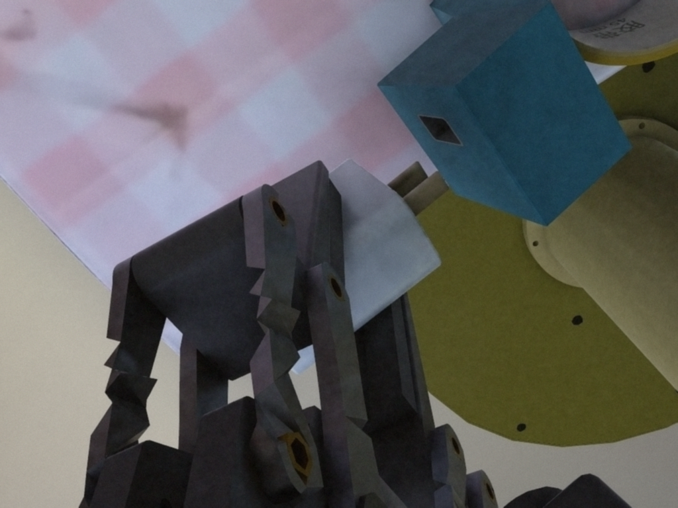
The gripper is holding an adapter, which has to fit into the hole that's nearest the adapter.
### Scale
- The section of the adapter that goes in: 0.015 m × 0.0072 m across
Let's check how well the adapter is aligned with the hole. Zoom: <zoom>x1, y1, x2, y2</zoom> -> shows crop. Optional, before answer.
<zoom>270, 70, 530, 330</zoom>
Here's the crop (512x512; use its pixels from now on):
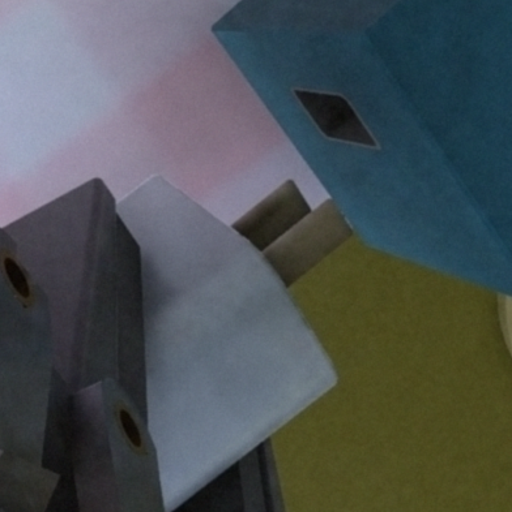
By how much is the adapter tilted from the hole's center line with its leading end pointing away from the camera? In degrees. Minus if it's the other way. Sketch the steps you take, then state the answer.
Leading end at (323, 204)
30 mm back along its center line: (159, 327)
If it were straight, that would be at (171, 340)
The difference has a component of 0.7 px away from the camera
At about 0.71 px/mm, that's 0.7 / 0.71 = 1.0 mm
Its rear end leans asin(1.0 / 30) = 2° that way, so its leading end points towards the camera
So: -2
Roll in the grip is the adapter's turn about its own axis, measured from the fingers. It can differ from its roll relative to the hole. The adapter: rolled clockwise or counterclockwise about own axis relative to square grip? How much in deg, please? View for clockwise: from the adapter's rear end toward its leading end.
counterclockwise, 3°
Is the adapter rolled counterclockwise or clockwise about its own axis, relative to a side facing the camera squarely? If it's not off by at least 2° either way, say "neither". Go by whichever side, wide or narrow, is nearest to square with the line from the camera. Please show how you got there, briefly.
Across its leading end, its midline runs from (312, 185) to (334, 222)
Square to the camera, that would run from (309, 185) to (337, 223)
So it's rolled about 27° clockwise
So: clockwise
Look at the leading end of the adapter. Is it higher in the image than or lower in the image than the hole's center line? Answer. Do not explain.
lower
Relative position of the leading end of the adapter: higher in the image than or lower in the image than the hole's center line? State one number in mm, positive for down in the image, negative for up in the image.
8.4
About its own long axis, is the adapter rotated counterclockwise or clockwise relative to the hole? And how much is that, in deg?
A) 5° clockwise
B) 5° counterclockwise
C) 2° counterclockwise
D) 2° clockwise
A
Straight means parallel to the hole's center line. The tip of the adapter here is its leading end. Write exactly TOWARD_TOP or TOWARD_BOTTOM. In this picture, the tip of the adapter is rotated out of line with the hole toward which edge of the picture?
TOWARD_BOTTOM
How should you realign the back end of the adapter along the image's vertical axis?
Tilt it down
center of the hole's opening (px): (333, 117)
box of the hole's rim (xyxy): [292, 89, 378, 147]
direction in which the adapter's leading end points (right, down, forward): [0.80, -0.60, 0.04]
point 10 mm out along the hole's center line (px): (283, 162)
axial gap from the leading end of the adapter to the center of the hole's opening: 9.8 mm
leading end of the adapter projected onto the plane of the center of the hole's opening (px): (372, 160)
